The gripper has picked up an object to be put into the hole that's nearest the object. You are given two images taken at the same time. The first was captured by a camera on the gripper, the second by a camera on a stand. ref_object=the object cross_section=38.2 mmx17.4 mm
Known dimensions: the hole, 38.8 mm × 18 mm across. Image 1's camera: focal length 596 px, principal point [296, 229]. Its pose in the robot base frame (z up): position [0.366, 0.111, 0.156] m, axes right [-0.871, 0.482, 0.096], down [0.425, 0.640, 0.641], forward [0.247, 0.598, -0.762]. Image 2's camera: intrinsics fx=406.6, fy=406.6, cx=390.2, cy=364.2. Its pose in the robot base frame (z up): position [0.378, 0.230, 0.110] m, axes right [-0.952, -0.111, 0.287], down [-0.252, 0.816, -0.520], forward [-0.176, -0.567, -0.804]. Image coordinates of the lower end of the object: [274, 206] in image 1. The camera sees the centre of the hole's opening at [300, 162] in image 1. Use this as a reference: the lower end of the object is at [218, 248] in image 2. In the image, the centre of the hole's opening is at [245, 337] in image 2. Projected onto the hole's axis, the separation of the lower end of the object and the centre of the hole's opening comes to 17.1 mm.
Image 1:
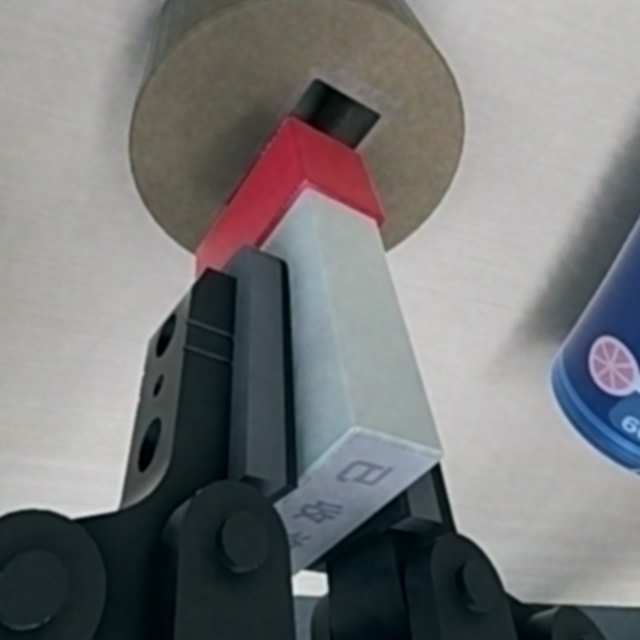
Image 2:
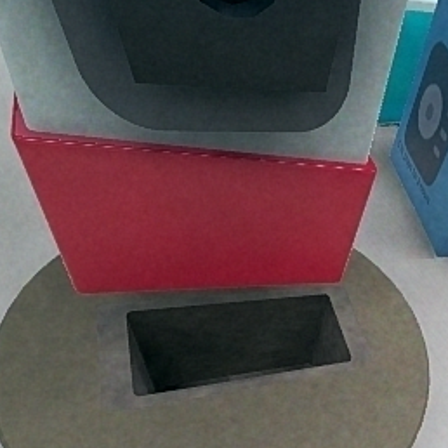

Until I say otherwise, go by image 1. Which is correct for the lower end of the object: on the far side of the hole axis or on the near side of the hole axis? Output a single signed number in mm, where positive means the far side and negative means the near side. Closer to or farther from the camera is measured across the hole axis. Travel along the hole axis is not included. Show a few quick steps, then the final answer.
Image 1: leading end at [274, 206], hole at [300, 162]
Image 2: leading end at [218, 248], hole at [245, 337]
Let g be the gap along the axis, d the offset away from image 1's camera, and s the offset to the right in image 1
s ≈ -6.9 mm
In image 1 it looks 7.9 mm out along the axis: 0.56 g + 0.83 d + 0.04 s = 7.9
In image 2 it looks 14.5 mm out along the axis: 0.57 g - 0.63 d - 0.52 s = 14.5
Solving: g = 17.2 mm, d = -1.8 mm
Final answer: -1.8

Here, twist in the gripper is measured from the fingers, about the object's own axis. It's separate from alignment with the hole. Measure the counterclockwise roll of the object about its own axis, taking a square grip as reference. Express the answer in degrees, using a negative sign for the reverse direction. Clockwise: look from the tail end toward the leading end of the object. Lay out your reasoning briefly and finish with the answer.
Across its leading end, its midline runs from [238, 189] to [309, 222]
Square in the fingers, that would run from [238, 189] to [309, 222]
So it's rolled about 0°
Final answer: 0

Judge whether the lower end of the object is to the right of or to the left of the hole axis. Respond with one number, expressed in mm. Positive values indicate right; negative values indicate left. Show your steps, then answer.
Leading end at [274, 206], hole at [300, 162]
Gap along the axis ≈ 17.1 mm
Pushed straight in, it lands at [269, 160]
Its miss has a component of 30.1 px left
Scale that way ≈ 4.35 px/mm
Offset = 30.1 / 4.35 = 6.9 mm
Final answer: -6.9

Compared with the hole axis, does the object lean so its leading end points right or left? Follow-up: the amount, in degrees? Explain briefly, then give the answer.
Leading end at [274, 206]
50 mm back along its center line: [304, 411]
If it were straight, that would be at [298, 420]
The difference has a component of 7.8 px right
At about 7.05 px/mm, that's 7.8 / 7.05 = 1.1 mm
Its tail end leans asin(1.1 / 50) = 1° that way, so its leading end points left
Final answer: left, 1 deg

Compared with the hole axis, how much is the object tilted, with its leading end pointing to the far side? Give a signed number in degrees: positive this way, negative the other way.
2

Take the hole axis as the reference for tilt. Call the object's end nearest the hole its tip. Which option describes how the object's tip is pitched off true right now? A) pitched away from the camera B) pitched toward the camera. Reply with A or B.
A
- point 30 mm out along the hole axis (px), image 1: [316, 249]
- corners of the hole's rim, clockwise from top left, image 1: [315, 76], [382, 115], [287, 233], [225, 206]
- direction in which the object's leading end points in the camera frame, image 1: [-0.11, -0.61, 0.79]
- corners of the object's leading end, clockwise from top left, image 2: [73, 208], [316, 216], [342, 283], [75, 295]
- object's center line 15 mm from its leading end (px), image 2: [217, 164]
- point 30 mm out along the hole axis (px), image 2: [245, 210]
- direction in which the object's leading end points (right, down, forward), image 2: [-0.32, 0.53, 0.78]
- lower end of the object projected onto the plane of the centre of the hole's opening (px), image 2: [222, 313]
